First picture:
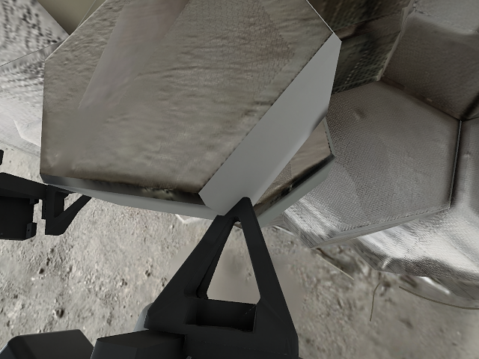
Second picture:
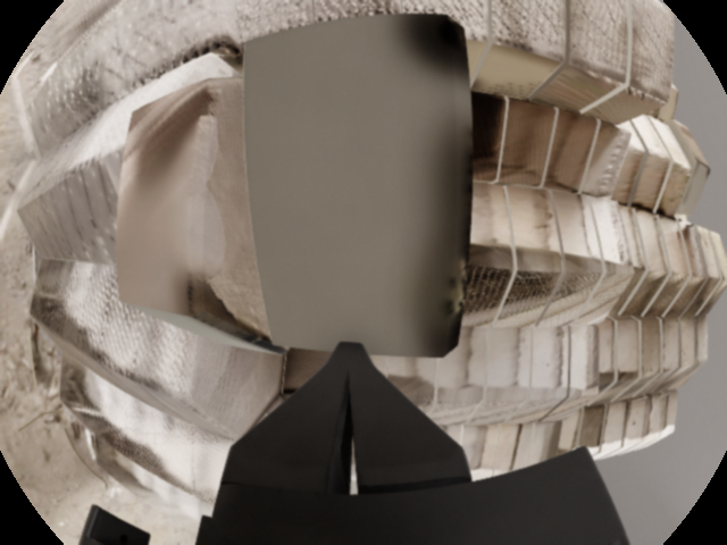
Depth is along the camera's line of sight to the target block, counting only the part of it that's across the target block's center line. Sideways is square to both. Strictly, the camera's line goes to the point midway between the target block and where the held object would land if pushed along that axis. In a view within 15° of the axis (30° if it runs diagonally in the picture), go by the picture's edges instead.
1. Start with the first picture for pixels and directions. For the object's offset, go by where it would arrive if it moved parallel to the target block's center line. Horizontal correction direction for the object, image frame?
right

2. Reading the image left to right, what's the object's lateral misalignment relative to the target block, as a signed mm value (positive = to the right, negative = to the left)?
-22.0 mm
